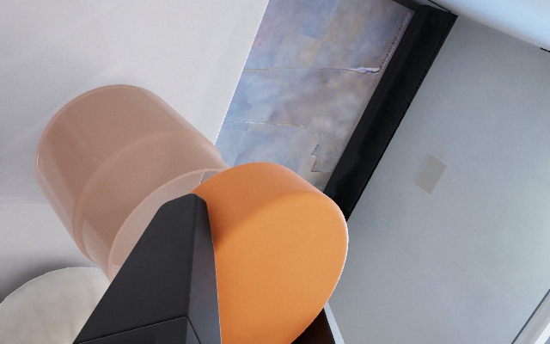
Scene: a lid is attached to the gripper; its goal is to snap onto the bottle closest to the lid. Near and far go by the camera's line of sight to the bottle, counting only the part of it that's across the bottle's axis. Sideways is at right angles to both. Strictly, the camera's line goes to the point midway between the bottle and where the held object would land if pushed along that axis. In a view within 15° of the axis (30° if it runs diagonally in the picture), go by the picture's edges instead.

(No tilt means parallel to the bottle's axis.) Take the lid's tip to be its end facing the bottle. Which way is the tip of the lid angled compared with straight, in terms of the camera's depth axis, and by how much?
Away from the camera, 7°

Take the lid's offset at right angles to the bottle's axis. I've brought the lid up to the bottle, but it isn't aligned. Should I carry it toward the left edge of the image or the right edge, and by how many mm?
The left edge, 7.3 mm

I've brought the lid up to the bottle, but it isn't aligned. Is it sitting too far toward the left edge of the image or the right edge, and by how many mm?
The right edge, 7.3 mm

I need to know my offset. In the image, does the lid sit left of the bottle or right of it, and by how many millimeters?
Right of it, 7.3 mm
